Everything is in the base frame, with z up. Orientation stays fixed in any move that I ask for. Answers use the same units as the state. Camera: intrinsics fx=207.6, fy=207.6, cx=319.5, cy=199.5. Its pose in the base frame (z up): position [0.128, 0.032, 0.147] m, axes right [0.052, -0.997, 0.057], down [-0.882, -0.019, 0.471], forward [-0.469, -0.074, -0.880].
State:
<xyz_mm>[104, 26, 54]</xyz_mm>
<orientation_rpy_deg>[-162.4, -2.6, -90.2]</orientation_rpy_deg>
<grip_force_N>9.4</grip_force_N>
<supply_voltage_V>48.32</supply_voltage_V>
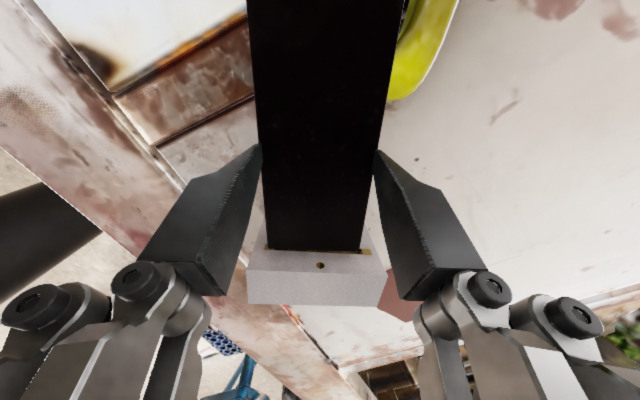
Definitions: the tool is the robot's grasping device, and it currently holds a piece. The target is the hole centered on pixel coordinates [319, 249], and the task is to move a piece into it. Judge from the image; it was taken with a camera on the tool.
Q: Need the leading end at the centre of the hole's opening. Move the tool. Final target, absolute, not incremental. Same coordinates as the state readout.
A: [100, 22, 49]

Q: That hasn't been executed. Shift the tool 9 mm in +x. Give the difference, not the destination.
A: [9, 0, 0]
